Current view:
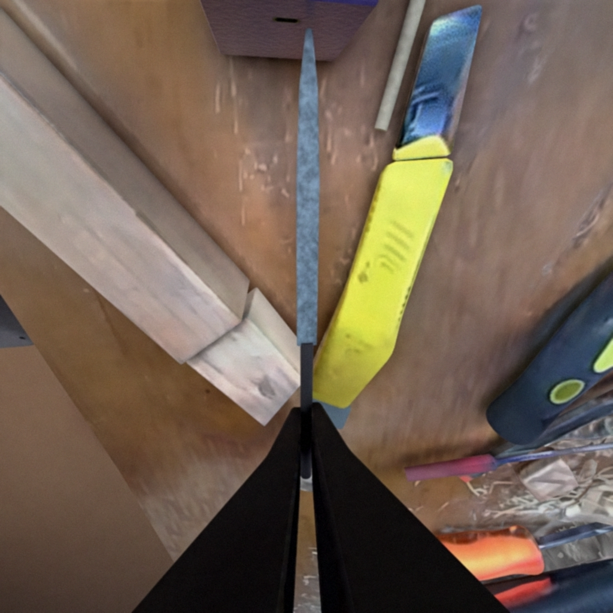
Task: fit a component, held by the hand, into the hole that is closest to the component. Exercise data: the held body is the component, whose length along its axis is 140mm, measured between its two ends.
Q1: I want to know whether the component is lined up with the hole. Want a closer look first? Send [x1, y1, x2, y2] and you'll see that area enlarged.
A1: [180, 0, 380, 200]
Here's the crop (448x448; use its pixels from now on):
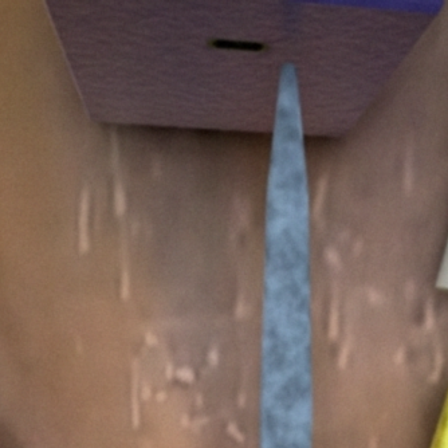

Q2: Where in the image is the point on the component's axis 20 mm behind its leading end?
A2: (287, 273)

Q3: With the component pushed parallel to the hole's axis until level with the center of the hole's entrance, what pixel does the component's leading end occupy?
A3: (288, 45)

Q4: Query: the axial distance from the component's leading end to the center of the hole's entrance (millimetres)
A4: 2

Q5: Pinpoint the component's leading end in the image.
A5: (288, 67)

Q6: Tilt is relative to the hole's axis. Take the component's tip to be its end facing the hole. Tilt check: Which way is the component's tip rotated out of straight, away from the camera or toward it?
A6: The tip is rotated 10° away from the camera.

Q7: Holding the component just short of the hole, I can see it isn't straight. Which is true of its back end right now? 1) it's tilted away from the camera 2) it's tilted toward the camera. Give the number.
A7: 2

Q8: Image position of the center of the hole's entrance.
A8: (238, 45)

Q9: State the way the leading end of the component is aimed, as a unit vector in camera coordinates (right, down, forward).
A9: [0.00, -0.96, -0.29]

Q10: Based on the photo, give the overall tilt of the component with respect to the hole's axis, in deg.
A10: 10
